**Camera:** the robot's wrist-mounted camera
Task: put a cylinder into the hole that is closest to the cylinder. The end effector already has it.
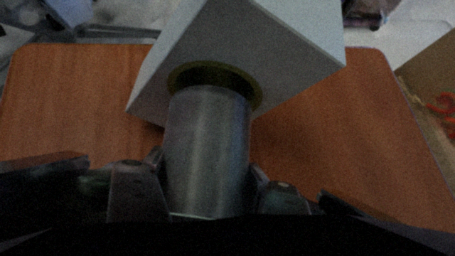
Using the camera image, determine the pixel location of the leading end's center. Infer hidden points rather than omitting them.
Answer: (211, 109)
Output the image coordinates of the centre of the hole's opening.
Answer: (214, 93)
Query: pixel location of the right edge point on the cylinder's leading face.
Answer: (250, 115)
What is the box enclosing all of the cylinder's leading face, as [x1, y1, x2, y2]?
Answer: [170, 84, 251, 128]
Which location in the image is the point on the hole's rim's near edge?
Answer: (219, 67)
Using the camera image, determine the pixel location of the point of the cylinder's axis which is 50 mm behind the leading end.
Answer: (199, 202)
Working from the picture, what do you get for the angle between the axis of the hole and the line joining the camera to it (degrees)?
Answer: 55°
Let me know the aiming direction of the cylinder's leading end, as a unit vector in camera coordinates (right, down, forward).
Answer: [0.08, -0.88, 0.47]
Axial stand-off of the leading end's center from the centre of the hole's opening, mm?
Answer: 8.6 mm
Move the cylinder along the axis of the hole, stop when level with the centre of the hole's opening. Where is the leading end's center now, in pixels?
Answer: (213, 96)
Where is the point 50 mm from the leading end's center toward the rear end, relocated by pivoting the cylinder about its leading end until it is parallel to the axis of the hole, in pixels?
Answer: (193, 200)
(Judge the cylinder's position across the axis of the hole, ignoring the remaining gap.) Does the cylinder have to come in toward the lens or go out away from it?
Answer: in
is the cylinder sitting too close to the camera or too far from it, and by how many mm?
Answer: too far from the camera, 2.5 mm
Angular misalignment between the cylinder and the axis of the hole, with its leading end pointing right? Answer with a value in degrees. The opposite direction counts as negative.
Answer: -3
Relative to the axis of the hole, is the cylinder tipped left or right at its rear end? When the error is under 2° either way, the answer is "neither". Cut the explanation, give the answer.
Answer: right
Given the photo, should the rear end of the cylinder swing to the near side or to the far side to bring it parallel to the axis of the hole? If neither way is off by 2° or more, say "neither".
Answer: neither
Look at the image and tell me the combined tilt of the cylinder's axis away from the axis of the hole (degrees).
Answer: 4°
